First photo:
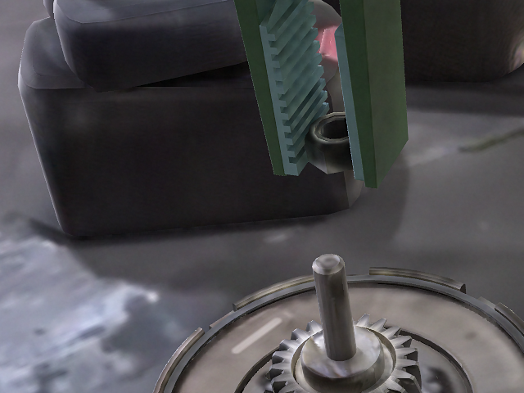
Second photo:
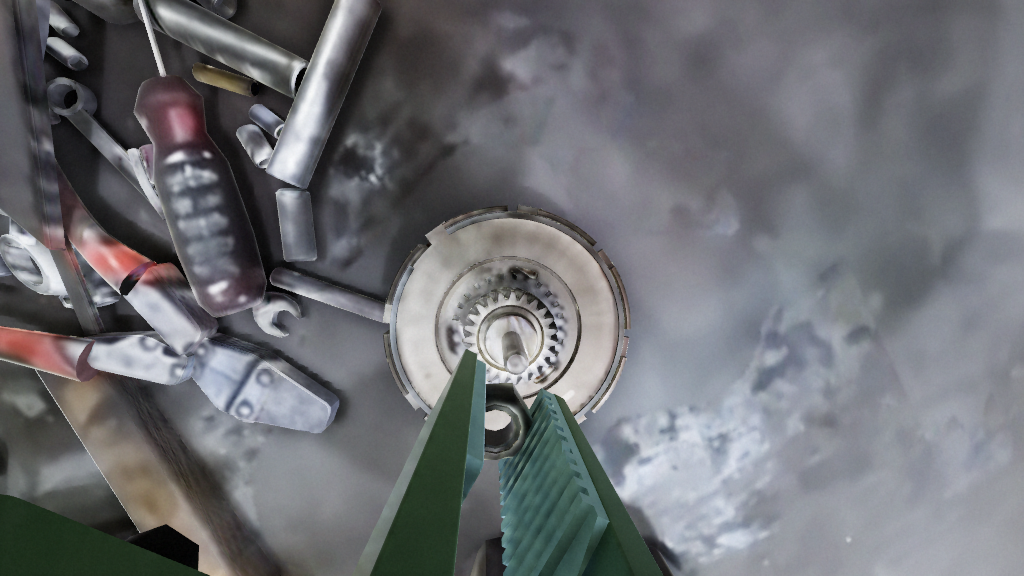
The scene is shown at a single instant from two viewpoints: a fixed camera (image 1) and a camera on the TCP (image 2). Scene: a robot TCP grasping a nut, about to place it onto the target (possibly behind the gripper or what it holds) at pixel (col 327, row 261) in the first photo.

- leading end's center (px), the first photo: [341, 153]
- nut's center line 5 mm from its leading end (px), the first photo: [338, 138]
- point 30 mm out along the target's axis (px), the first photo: [314, 176]
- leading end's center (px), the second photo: [494, 413]
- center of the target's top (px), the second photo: [516, 363]
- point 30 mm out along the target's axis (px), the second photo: [523, 395]
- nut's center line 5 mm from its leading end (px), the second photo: [495, 422]
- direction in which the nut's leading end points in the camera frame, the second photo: [-0.07, -0.11, 0.99]
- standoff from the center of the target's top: 33.9 mm
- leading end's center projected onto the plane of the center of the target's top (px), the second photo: [494, 373]
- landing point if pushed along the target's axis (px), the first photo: [354, 249]

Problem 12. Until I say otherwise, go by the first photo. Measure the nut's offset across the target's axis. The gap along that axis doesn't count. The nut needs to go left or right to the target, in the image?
Left

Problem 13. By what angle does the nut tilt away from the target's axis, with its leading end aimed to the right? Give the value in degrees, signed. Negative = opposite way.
1

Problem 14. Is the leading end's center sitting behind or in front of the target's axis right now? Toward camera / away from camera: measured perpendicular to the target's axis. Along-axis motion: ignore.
behind
